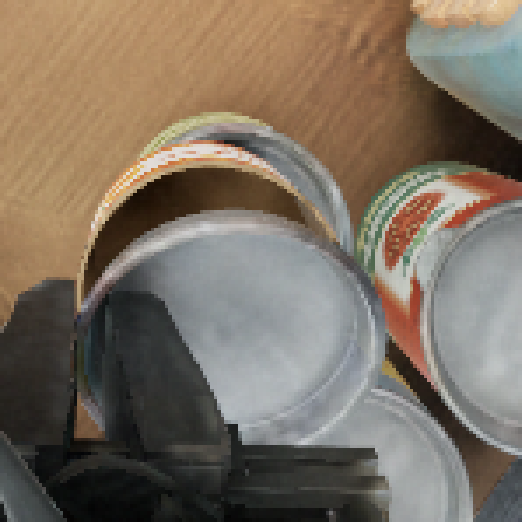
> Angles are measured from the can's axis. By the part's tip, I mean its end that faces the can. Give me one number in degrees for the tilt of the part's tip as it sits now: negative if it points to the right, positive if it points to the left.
+4°
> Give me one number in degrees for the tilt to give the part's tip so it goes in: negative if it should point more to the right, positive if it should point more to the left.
-4°
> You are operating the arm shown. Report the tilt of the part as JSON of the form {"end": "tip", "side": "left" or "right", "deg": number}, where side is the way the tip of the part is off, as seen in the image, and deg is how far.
{"end": "tip", "side": "left", "deg": 4}
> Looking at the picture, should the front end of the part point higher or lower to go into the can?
lower
